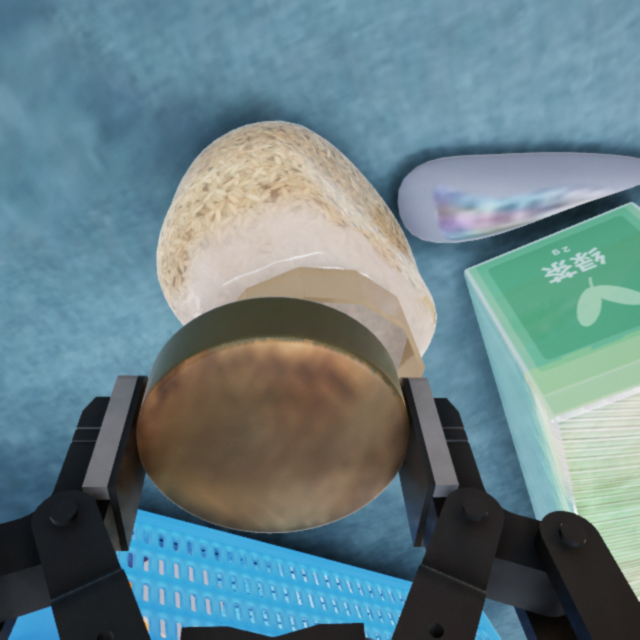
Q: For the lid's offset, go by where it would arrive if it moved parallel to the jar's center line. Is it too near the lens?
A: Yes
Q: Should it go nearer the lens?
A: No
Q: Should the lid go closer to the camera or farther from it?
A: Farther
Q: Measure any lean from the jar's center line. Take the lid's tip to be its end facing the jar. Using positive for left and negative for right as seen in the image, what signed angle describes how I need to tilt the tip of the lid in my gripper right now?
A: 3.6°
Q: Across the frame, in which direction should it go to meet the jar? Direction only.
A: right
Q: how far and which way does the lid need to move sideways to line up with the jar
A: 12.0 mm right
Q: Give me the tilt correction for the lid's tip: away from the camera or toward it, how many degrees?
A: Toward the camera, 2.7°
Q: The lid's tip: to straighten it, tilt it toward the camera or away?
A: Toward, by 2.7°.
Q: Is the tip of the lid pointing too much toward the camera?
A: No
